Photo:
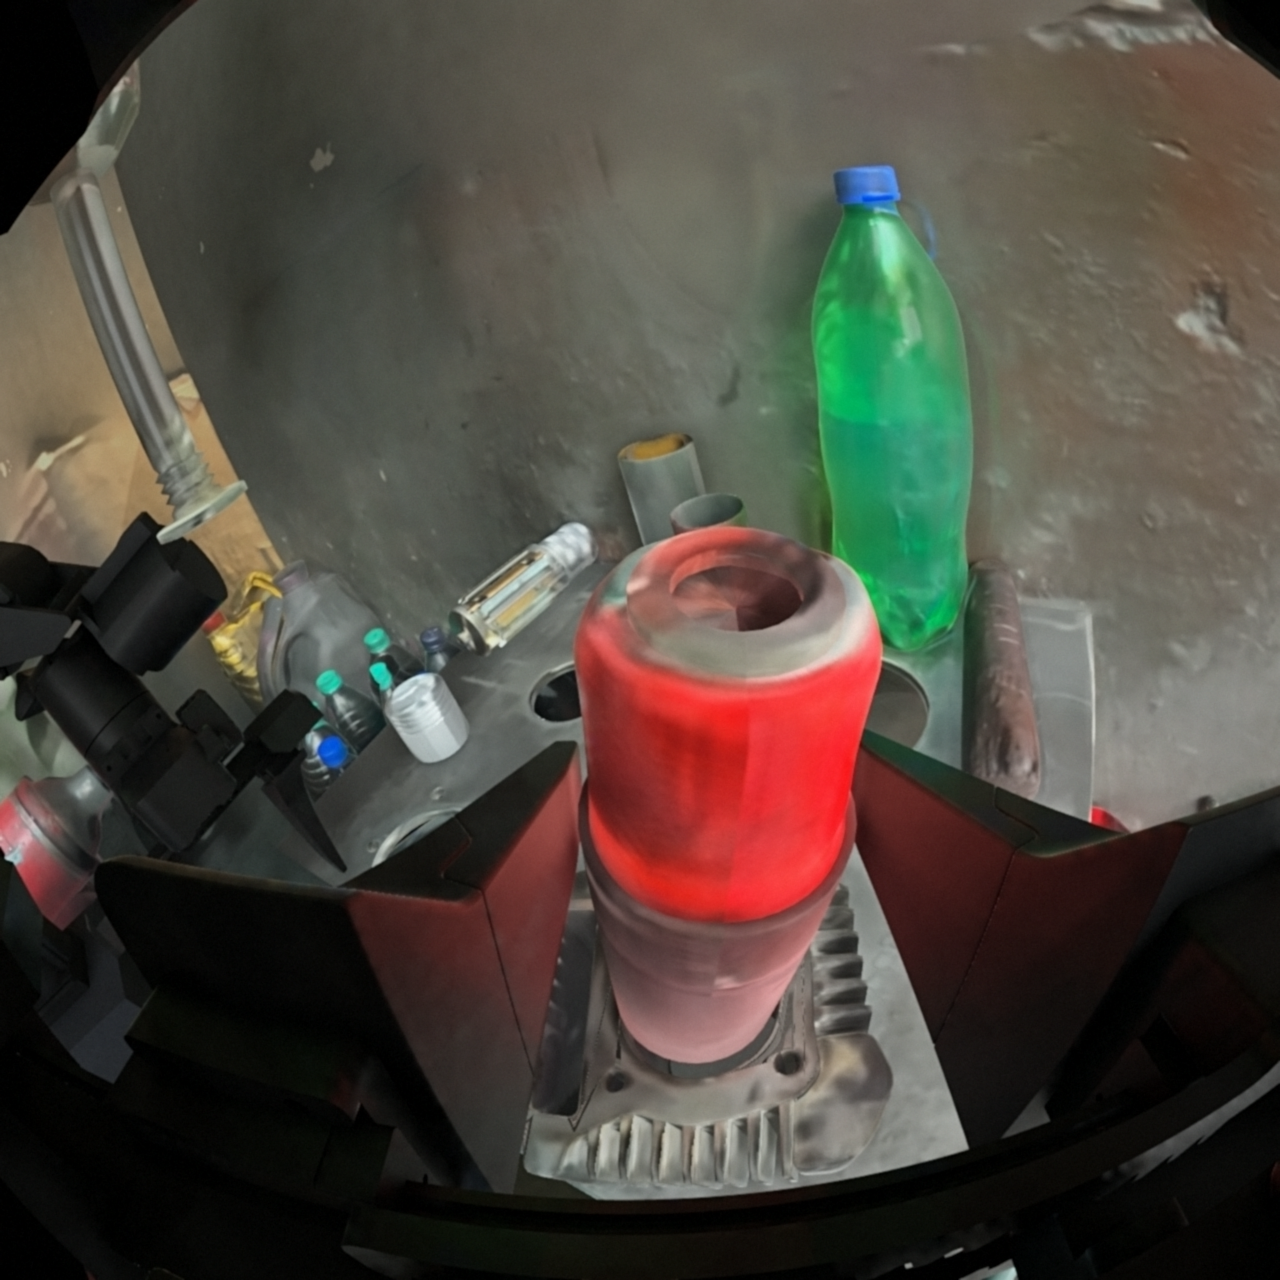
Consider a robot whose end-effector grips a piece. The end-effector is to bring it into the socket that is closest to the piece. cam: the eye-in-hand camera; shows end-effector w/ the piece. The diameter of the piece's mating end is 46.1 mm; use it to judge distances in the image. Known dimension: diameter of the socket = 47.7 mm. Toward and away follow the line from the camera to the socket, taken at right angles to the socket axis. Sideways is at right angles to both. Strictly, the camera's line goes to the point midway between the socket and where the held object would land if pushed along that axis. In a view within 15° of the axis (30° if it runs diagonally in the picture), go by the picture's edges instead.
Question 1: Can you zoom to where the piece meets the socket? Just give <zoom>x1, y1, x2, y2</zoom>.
<zoom>200, 570, 910, 1280</zoom>
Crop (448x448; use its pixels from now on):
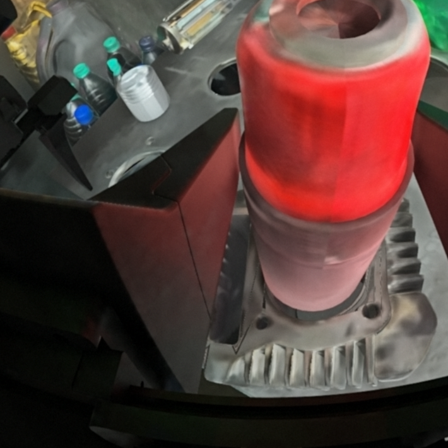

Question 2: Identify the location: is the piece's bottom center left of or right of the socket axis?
right

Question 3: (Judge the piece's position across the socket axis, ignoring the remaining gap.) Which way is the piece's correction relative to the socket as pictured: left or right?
Left

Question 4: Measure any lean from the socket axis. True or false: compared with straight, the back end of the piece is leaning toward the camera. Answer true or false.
true

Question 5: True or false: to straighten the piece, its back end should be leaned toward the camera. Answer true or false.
false

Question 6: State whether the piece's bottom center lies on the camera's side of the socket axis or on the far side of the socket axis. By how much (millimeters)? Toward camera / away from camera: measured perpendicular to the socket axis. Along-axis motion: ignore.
2 mm to the far side

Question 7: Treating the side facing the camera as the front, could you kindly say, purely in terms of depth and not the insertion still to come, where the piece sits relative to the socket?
Behind it

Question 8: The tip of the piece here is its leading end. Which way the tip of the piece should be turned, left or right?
It should be turned to the right.

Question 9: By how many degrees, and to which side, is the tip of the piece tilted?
10° to the left

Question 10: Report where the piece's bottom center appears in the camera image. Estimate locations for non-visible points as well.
[312, 264]

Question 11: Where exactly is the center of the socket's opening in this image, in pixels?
[314, 274]

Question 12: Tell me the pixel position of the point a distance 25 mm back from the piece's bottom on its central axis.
[315, 246]

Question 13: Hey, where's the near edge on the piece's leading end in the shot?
[335, 306]

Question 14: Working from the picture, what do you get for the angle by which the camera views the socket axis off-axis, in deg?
21

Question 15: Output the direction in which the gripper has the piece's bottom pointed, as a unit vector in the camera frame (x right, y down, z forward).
[0.03, 0.77, 0.63]

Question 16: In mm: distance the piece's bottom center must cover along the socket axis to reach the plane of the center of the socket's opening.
8 mm

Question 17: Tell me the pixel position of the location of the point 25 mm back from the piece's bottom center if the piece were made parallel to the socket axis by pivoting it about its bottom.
[301, 244]

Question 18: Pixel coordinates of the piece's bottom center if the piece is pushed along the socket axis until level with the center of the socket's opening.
[315, 270]
